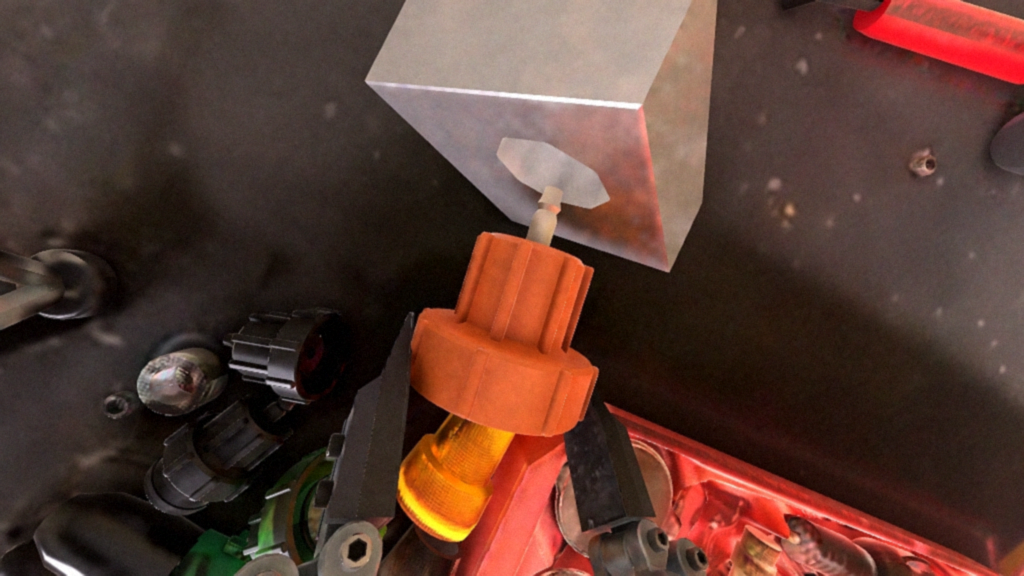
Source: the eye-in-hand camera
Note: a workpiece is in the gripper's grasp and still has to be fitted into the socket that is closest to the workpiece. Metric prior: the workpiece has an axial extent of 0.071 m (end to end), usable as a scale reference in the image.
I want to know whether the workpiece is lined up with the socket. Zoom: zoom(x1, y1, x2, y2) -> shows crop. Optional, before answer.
zoom(360, 40, 710, 390)
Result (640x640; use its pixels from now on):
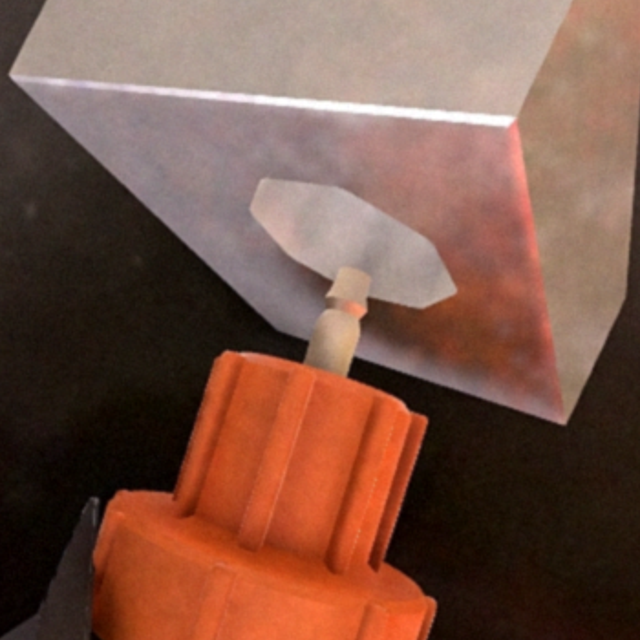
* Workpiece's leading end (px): (355, 273)
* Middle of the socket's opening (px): (349, 250)
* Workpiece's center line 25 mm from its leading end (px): (314, 403)
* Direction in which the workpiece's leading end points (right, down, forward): [0.30, -0.95, -0.03]
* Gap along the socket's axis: 4.5 mm
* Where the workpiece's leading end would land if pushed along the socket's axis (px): (366, 251)

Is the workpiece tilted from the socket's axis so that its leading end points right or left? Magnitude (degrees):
9° left

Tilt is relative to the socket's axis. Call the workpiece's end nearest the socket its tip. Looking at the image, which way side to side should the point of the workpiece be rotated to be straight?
Right

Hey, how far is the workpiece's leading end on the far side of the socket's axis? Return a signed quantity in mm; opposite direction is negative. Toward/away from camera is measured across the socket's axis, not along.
-2.8

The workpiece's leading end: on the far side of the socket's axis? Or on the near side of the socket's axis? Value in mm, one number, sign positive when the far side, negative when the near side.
-2.8

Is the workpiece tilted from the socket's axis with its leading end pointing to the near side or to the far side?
Near side

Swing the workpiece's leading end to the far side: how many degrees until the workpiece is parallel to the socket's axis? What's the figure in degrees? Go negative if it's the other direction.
4

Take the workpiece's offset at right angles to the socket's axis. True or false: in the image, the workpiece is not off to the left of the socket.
True

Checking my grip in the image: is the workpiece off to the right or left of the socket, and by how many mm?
Right, 2.9 mm
